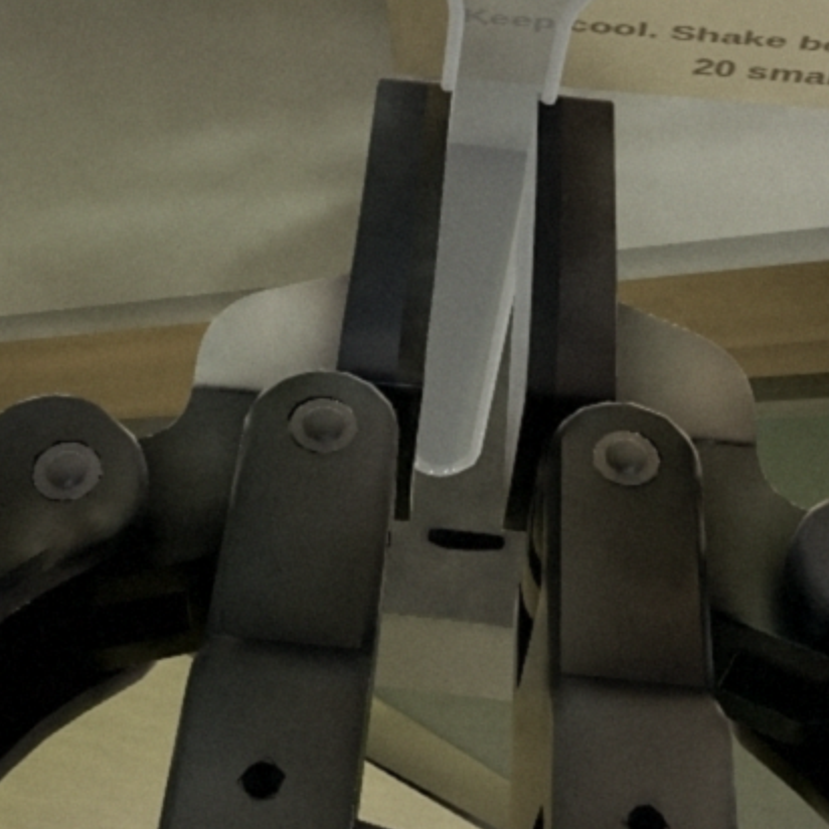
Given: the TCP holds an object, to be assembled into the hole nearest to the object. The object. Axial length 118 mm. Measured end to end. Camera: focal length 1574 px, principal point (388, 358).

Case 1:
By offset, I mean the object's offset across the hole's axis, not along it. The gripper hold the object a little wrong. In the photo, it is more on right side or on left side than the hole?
Left side
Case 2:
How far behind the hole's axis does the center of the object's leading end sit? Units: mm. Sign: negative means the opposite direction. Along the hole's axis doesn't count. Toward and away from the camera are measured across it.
-3
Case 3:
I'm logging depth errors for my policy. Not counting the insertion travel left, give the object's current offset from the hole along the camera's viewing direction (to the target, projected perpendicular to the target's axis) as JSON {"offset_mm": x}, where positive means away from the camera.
{"offset_mm": -3}
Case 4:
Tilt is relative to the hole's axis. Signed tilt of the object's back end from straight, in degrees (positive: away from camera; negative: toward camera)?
+11°
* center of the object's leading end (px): (435, 470)
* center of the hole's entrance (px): (465, 540)
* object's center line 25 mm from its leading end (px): (455, 354)
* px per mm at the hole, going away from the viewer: 6.5
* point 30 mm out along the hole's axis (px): (483, 465)
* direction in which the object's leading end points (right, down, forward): [-0.07, 0.59, 0.80]
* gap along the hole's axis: 32 mm
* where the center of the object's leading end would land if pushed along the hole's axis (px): (421, 549)
